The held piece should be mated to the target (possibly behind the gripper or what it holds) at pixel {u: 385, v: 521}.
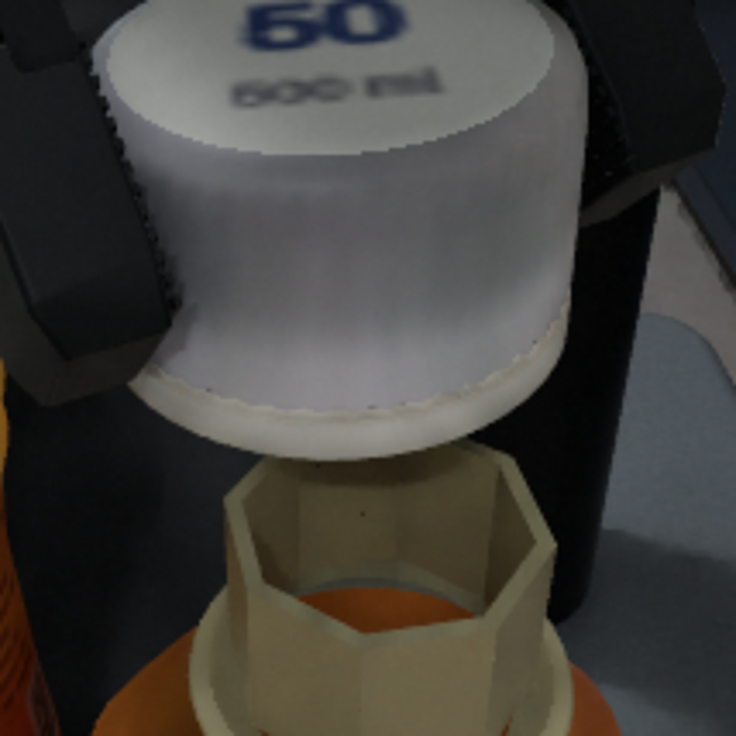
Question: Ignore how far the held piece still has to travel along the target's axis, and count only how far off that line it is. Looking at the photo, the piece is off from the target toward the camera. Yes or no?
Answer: Yes
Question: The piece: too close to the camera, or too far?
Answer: Too close
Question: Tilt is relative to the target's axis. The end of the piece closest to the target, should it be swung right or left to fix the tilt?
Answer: It should be swung left.
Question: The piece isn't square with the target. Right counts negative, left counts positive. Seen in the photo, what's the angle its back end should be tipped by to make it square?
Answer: -2°
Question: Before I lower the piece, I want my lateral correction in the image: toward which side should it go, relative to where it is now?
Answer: The right.
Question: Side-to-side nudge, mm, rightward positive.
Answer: 4.6 mm
